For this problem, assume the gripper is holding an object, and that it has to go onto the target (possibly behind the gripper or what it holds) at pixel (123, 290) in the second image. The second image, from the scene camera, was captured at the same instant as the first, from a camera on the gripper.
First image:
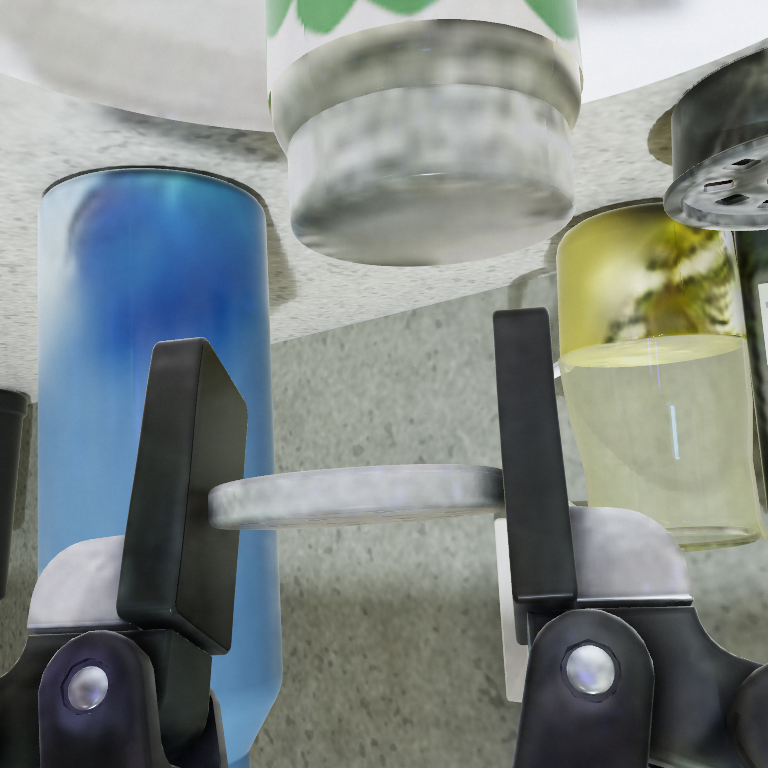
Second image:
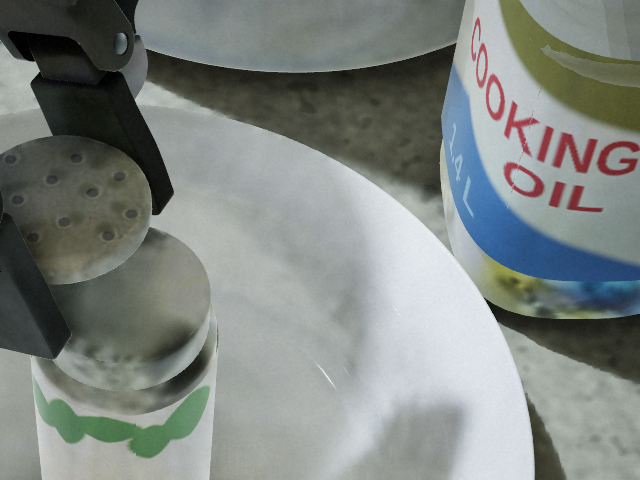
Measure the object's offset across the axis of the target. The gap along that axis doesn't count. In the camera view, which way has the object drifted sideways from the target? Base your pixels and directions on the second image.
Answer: To the left
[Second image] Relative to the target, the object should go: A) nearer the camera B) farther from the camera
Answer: B
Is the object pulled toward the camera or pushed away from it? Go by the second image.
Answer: pulled
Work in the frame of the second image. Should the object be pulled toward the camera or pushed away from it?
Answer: pushed
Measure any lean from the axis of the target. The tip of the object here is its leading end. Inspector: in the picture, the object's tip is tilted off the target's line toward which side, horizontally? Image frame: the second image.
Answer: Right
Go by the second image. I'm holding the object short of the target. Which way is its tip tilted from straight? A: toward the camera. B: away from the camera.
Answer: A
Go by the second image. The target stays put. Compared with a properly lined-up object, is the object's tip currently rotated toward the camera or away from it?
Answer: The tip is rotated 2.5° toward the camera.
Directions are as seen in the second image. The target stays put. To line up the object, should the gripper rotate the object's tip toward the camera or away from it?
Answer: Rotate the tip 2.5° away from the camera.
